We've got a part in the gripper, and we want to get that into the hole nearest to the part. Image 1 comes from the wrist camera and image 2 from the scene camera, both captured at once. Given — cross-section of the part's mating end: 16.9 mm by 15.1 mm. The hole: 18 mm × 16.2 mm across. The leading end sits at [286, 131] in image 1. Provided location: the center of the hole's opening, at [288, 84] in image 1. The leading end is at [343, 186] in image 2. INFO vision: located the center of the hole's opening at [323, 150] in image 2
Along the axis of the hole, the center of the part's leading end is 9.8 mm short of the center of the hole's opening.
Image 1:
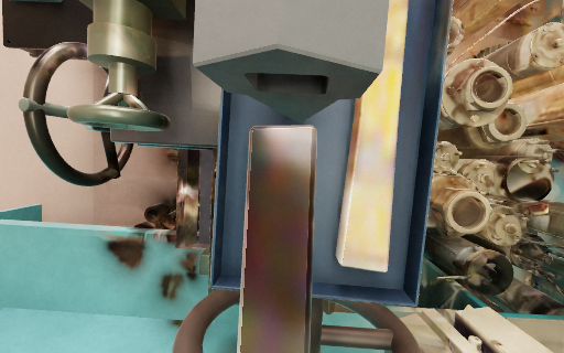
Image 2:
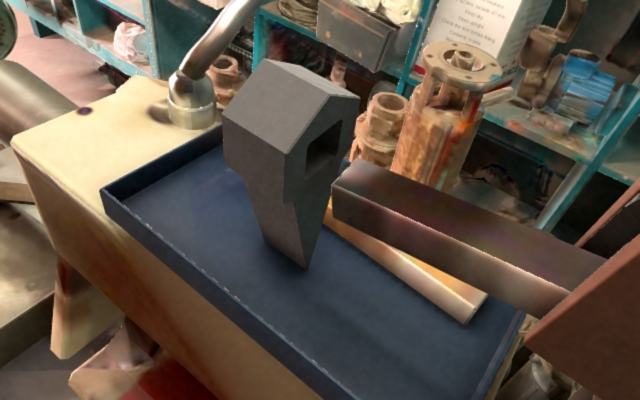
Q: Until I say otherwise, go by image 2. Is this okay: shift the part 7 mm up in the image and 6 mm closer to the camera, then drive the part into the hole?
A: Not yet. Tilt the part's tail end 6.7 degrees down in the image and 4.9 degrees farther from the camera, pivoting on its leading end. Twist it 2.1 degrees clockwise, as seen from its tail end. Then make that move, and guide it straight in.
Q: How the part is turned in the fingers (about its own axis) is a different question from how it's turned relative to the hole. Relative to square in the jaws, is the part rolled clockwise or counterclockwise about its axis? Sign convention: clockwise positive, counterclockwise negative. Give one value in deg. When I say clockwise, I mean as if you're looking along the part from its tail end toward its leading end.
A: -8.2
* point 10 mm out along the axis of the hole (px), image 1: [285, 128]
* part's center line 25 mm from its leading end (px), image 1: [281, 224]
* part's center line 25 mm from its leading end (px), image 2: [412, 217]
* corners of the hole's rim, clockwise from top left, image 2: [307, 144], [343, 117], [337, 155], [303, 182]
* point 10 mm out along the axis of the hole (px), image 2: [348, 165]
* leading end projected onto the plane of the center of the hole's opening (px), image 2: [319, 171]
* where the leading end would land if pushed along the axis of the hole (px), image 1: [288, 93]
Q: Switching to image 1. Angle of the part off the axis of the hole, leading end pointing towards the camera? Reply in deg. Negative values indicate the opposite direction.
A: -8.3
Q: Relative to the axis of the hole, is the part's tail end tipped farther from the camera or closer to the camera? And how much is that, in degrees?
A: 8.3 degrees closer
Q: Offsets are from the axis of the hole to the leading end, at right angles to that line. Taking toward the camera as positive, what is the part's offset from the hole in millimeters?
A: -9 mm
